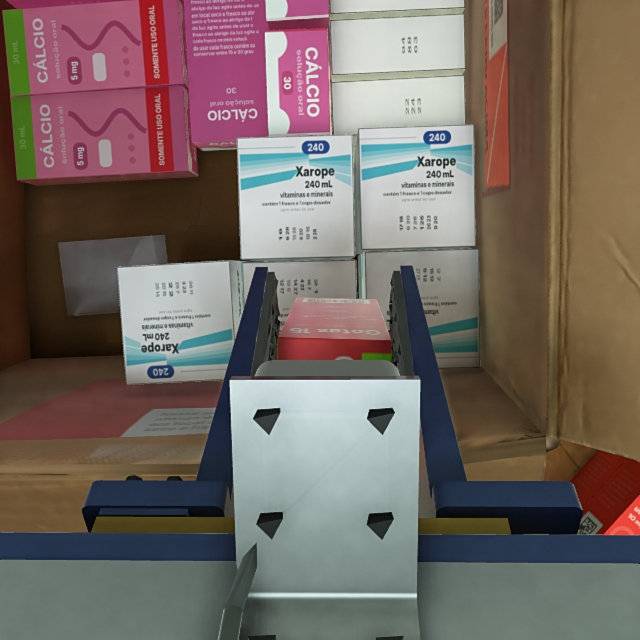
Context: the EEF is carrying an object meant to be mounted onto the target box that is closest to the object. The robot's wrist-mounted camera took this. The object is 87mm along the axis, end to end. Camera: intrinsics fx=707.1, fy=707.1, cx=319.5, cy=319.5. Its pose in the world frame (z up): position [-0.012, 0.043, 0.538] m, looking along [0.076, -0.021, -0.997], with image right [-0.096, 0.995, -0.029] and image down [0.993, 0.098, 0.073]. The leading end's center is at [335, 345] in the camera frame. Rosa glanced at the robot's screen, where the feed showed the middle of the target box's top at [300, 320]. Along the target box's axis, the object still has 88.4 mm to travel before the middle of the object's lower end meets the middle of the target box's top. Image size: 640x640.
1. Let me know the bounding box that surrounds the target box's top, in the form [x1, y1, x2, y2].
[241, 259, 359, 381]
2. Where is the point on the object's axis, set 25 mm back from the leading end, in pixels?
[334, 358]
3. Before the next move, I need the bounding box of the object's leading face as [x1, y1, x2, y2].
[294, 296, 377, 392]
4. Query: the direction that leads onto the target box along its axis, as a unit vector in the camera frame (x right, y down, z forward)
[0.03, -0.07, 1.00]
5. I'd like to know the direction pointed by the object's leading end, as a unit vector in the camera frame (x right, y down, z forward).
[0.03, -0.17, 0.99]
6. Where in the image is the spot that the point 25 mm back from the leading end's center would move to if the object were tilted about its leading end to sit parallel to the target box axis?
[335, 352]
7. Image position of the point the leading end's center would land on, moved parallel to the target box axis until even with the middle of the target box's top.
[336, 327]
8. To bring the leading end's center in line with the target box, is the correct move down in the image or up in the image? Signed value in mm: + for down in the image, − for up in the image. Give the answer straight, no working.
-3.4
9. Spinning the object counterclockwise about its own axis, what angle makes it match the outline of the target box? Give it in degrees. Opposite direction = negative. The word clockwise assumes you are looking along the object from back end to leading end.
3
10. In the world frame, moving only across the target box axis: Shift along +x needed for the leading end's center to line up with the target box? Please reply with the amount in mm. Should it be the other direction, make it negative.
-1.5
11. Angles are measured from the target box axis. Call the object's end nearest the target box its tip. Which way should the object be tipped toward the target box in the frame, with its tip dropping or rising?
dropping
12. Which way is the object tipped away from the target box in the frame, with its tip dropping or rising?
rising
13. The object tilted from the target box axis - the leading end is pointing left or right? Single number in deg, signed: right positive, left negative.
0
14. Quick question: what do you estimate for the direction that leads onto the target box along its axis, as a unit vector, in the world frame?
[0.00, 0.00, -1.00]
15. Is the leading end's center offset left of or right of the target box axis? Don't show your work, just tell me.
Right
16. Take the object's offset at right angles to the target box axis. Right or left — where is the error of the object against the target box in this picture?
Right
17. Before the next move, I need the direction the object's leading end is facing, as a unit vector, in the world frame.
[-0.09, -0.01, -1.00]
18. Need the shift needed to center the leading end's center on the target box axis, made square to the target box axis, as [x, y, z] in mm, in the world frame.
[-1.5, -19.6, 0.0]
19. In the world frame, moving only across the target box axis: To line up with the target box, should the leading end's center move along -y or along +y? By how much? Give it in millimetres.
-y, 19.6 mm
